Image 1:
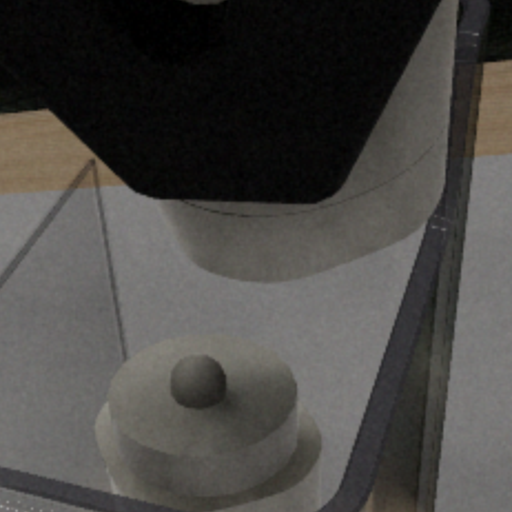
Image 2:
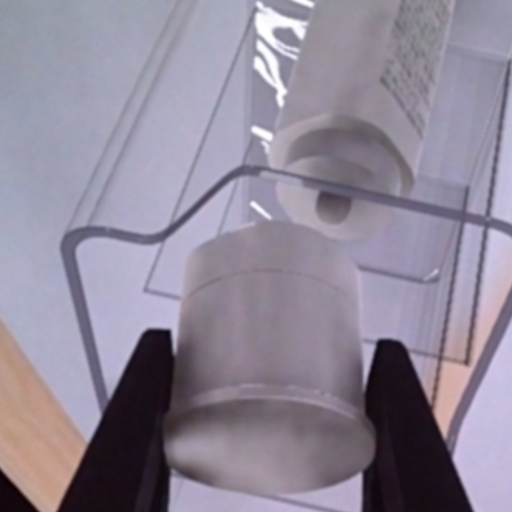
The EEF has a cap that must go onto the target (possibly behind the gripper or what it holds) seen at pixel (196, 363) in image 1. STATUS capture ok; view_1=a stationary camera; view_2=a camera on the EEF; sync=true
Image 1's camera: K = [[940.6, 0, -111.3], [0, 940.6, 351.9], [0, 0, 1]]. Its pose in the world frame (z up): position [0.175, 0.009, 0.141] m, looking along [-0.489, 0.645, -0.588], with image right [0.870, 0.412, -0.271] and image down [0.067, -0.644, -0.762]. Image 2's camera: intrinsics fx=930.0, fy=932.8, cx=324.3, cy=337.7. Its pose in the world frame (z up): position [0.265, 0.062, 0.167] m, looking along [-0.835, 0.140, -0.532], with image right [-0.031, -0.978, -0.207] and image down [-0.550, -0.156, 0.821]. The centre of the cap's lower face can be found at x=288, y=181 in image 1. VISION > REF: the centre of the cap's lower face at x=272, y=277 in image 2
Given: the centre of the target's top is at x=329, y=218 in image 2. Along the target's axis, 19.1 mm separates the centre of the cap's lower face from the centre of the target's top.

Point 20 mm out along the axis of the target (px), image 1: x=178, y=197
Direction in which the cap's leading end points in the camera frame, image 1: [0.36, 0.61, 0.71]
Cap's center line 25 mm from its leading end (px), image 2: x=267, y=442
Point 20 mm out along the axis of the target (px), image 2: x=301, y=323
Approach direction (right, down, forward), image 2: [0.21, -0.82, 0.53]
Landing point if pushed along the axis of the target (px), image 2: x=303, y=175
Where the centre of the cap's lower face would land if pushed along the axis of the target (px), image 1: x=293, y=345
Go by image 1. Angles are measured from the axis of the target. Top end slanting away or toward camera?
toward
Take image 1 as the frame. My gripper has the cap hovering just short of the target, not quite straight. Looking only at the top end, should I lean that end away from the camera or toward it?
Away from the camera.
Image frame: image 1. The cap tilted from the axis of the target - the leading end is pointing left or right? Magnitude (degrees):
Right, 3 deg
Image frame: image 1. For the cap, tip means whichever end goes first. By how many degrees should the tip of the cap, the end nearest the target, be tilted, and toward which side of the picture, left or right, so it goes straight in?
3° to the left
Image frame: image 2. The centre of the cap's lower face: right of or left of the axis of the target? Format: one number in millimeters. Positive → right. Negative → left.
-5.6
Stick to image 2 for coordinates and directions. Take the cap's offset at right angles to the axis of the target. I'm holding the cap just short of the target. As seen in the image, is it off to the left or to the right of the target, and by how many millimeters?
To the left, 5.6 mm
